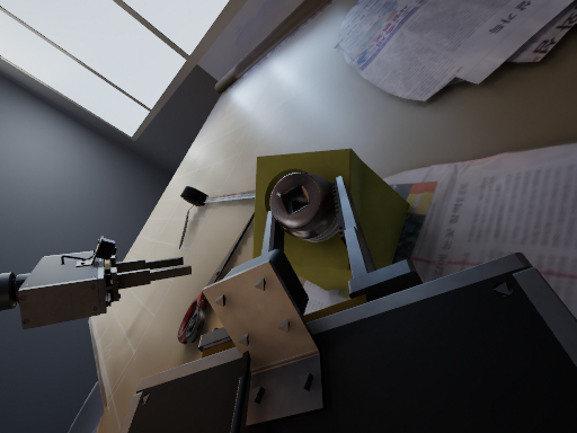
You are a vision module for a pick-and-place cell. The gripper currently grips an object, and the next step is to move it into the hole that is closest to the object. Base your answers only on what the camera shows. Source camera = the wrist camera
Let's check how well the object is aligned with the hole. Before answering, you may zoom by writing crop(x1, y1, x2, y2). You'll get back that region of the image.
crop(200, 110, 400, 310)
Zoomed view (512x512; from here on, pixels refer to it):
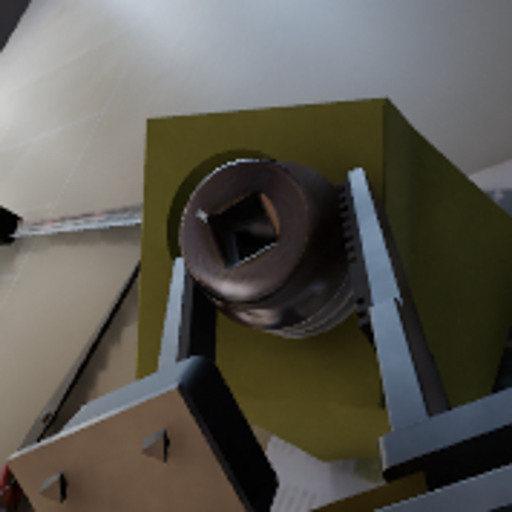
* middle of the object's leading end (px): [299, 259]
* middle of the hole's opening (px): [235, 226]
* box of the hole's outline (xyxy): [166, 149, 310, 305]
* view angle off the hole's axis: 25.0 degrees
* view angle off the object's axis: 23.1 degrees
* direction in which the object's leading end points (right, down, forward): [0.43, 0.17, 0.89]
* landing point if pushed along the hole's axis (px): [302, 260]

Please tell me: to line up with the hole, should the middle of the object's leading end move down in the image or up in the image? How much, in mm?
up, 3.4 mm

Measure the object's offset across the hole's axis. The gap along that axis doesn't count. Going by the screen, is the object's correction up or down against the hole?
The correction is up on the screen.

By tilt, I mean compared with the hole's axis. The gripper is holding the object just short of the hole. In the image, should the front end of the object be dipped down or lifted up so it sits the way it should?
up

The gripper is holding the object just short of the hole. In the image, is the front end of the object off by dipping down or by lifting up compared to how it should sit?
down

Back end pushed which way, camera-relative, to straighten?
Toward the camera.

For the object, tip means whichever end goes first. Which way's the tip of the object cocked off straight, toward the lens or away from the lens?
Toward

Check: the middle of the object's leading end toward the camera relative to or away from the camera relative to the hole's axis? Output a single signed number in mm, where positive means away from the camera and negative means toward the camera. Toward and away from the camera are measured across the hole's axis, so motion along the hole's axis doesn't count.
-22.5
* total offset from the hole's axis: 22.8 mm
